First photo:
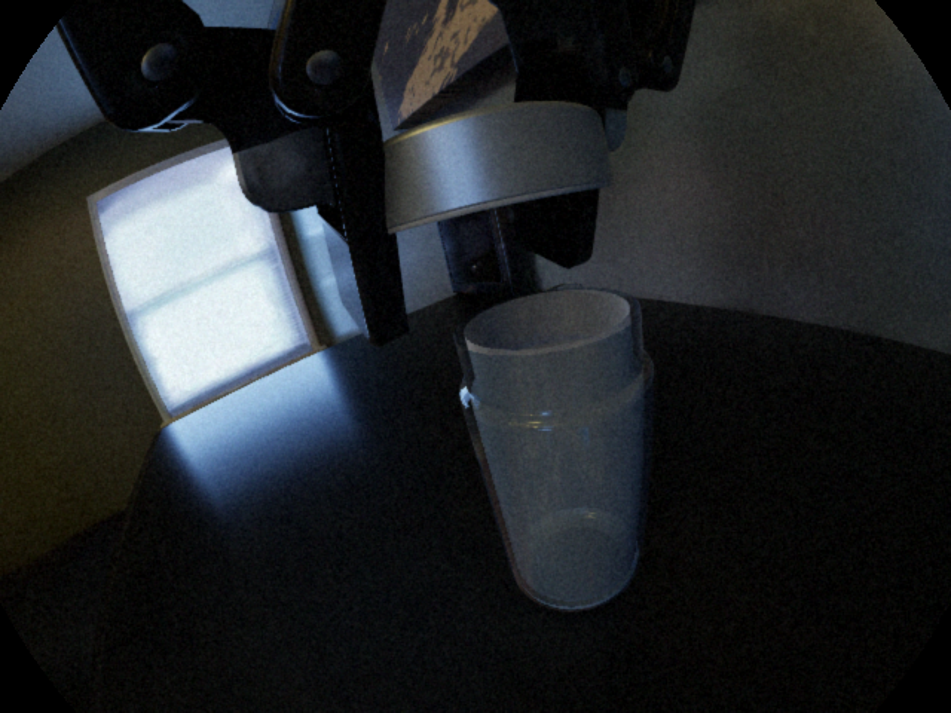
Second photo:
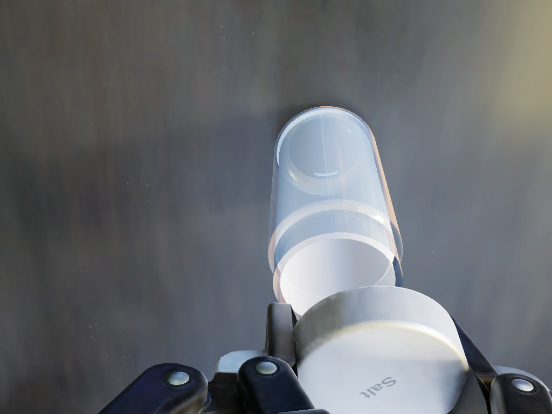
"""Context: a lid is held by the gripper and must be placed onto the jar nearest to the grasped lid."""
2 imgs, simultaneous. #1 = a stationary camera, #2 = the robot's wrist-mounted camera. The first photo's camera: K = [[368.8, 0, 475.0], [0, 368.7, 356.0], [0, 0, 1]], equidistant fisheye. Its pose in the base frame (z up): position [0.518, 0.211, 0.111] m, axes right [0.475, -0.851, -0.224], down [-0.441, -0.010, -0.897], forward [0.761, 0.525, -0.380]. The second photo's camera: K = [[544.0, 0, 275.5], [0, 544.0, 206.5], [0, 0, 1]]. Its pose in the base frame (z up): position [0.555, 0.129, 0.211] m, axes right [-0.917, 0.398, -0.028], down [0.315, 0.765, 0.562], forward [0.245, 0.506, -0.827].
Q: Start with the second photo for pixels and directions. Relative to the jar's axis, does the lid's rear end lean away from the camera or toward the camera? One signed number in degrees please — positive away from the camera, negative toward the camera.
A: 0

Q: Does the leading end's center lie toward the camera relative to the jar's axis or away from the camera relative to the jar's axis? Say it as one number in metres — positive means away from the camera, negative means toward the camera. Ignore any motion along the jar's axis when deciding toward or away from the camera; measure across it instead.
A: +0.0018

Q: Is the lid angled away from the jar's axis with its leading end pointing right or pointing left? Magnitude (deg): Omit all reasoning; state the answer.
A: 0°
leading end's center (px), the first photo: [491, 207]
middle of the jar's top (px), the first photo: [553, 363]
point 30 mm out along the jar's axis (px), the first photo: [528, 224]
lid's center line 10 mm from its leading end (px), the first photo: [479, 154]
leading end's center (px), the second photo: [371, 345]
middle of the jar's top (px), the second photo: [335, 259]
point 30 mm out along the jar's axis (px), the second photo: [341, 330]
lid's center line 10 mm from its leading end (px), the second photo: [376, 376]
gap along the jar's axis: 0.0348 m
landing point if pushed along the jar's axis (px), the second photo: [359, 261]
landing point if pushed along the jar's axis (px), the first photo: [527, 377]
